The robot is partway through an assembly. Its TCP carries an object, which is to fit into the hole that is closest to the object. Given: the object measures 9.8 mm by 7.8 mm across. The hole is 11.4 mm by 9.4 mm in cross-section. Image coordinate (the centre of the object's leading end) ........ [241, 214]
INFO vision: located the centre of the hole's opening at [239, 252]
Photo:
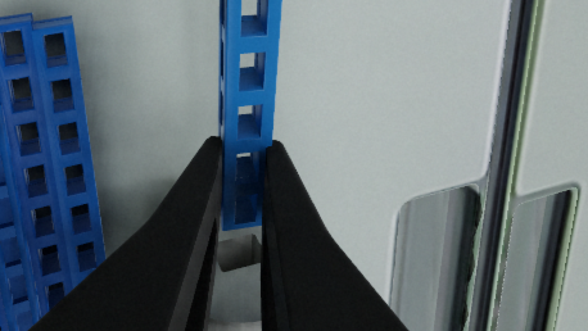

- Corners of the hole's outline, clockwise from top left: [209, 243], [254, 233], [269, 260], [222, 272]
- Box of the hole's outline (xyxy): [209, 233, 269, 272]
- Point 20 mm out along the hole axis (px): [241, 175]
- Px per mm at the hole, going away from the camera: 3.2
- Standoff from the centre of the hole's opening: 12.4 mm
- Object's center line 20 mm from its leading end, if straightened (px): [243, 131]
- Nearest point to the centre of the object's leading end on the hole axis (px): [240, 205]
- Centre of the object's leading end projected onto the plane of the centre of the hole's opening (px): [240, 261]
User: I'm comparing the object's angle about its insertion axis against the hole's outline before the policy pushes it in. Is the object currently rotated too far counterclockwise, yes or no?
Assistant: No.
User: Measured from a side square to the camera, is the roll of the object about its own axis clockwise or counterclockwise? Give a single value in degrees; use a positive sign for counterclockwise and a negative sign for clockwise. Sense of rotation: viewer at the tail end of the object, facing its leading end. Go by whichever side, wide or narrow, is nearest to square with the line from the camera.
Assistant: 13
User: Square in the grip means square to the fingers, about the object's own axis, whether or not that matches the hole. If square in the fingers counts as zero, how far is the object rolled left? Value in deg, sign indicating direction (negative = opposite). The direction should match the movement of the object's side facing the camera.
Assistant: -14
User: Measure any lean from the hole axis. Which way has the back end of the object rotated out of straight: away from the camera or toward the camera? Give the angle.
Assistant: Toward the camera, 13°
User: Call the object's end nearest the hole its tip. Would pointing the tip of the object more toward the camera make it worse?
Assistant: No
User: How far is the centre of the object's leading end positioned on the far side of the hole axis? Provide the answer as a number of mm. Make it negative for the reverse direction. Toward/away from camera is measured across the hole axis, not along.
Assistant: -3.0
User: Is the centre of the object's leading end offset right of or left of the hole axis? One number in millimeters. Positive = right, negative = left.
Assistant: 0.3
